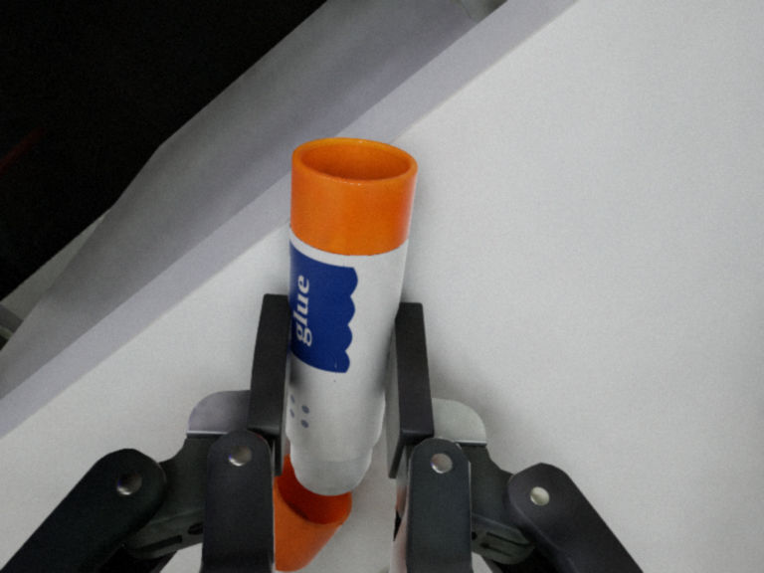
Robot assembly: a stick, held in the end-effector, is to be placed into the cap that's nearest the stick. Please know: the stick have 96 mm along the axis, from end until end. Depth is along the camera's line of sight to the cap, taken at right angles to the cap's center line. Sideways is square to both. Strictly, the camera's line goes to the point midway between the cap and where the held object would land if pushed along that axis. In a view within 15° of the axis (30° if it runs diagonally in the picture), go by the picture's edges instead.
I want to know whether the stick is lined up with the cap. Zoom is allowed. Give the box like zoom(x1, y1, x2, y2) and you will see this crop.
zoom(180, 133, 620, 573)
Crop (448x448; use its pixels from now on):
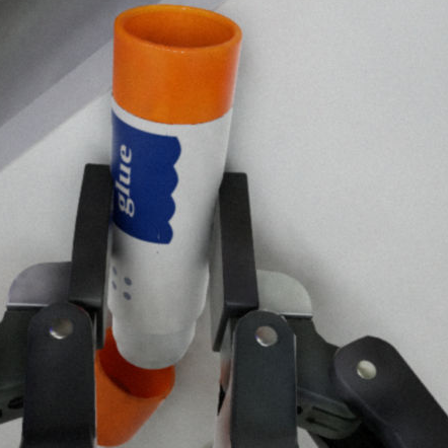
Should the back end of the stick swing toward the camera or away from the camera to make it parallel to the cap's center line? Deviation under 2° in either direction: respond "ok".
away
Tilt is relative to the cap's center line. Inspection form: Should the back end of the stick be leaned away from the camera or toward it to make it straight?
The back end should be leaned 12° away from the camera.
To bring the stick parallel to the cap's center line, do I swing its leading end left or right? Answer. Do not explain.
left
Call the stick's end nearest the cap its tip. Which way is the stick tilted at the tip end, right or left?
Right
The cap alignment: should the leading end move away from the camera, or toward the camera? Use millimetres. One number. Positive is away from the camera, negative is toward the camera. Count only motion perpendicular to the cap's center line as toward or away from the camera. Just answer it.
0.1
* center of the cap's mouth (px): x=136, y=361
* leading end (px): x=152, y=339
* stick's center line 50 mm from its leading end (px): x=164, y=200
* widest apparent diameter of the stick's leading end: 73 px
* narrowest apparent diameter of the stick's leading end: 57 px
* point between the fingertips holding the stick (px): x=164, y=195
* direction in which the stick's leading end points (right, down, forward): [-0.10, 0.84, 0.53]
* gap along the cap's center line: 10.7 mm
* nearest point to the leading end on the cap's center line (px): x=152, y=339
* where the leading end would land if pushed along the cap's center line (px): x=135, y=361
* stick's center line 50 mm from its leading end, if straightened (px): x=244, y=218
